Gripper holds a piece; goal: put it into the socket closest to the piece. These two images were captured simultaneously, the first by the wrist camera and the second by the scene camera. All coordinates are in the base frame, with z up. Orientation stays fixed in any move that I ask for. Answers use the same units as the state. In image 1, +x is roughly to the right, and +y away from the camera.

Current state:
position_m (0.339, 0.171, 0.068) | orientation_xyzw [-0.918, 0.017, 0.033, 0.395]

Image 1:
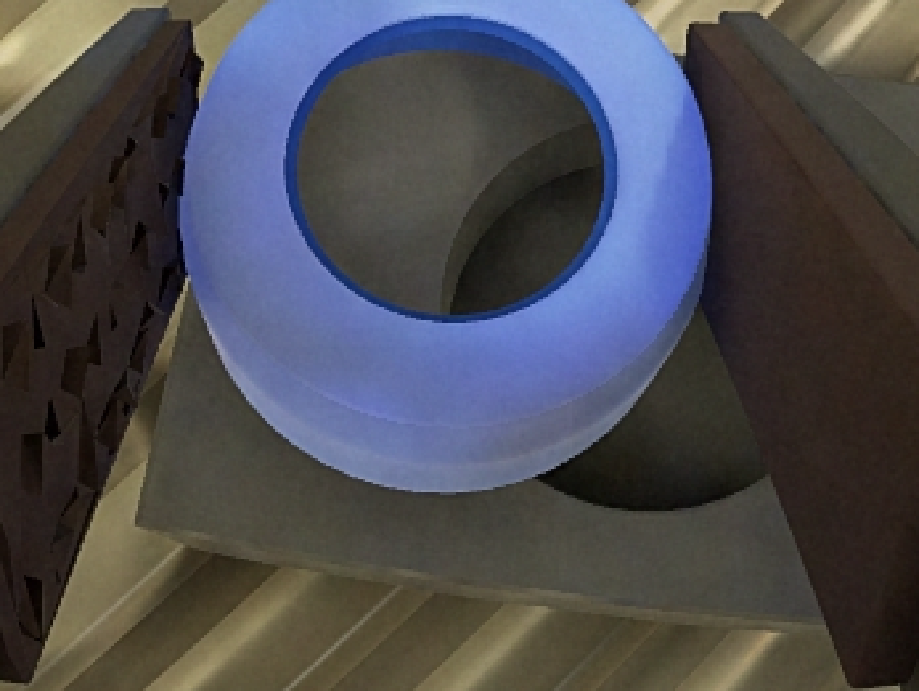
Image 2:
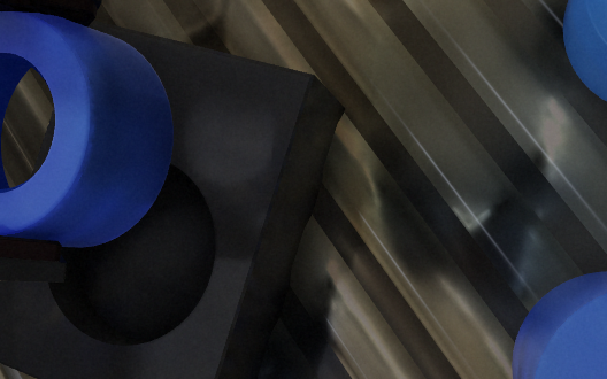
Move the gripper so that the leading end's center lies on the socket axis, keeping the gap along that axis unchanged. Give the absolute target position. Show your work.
Now at (0.339, 0.171, 0.068)
Move by (0.021, 0.001, 0.000)
x: 0.339 + 0.021 = 0.360
y: 0.171 + 0.001 = 0.172
z: 0.068 + 0.000 = 0.068
Answer: (0.360, 0.172, 0.068)

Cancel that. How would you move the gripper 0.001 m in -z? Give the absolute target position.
(0.339, 0.171, 0.067)
